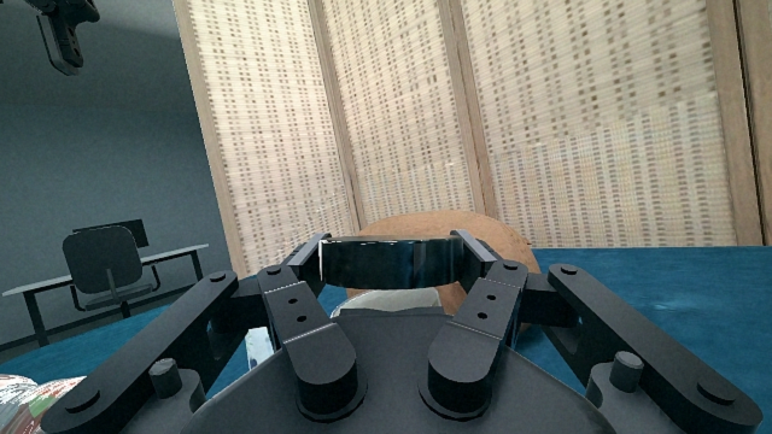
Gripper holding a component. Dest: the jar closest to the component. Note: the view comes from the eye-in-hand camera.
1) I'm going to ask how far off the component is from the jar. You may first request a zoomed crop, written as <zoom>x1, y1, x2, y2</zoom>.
<zoom>250, 104, 580, 434</zoom>
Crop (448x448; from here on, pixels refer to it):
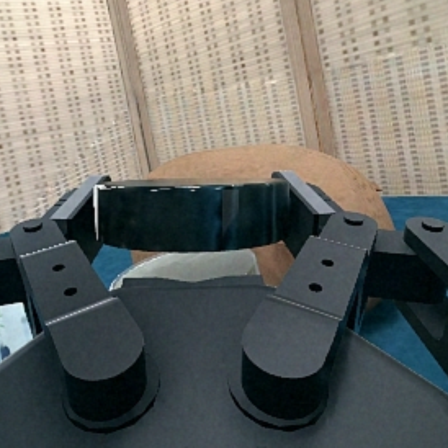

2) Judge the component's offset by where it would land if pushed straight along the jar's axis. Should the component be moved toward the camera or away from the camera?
away from the camera

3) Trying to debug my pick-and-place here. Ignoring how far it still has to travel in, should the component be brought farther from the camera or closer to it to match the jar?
Farther

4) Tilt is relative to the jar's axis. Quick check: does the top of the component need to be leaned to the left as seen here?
Yes.

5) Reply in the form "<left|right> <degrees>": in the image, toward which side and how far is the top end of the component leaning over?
right 11

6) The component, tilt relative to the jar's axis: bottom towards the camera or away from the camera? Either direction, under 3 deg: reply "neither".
Towards
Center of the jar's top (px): (182, 268)
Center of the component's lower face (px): (192, 231)
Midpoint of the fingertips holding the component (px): (191, 194)
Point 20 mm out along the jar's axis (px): (171, 219)
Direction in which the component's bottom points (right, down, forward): [0.02, 1.00, -0.03]
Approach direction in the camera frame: [0.21, 0.98, 0.07]
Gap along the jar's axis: 18.5 mm
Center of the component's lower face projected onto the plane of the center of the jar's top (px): (203, 283)
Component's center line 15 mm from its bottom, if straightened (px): (183, 189)
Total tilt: 12 deg
